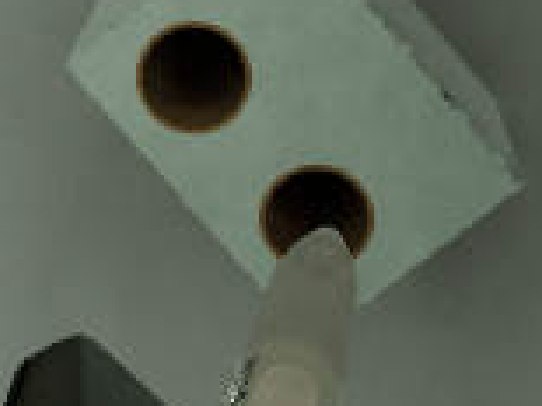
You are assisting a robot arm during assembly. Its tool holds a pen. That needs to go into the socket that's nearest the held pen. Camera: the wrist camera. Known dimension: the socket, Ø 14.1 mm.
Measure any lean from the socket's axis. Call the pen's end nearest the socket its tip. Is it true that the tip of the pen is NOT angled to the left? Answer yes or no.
yes
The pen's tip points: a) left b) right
b
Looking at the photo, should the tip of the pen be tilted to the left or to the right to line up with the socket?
To the left.
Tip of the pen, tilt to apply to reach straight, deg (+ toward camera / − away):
4°
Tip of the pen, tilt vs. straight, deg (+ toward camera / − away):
-4°
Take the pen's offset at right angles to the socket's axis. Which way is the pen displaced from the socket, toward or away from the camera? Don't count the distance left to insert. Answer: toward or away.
toward
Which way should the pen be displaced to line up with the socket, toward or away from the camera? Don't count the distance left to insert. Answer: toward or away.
away
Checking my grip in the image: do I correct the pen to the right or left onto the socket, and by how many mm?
Left, 1.3 mm
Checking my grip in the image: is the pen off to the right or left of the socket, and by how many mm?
Right, 1.3 mm
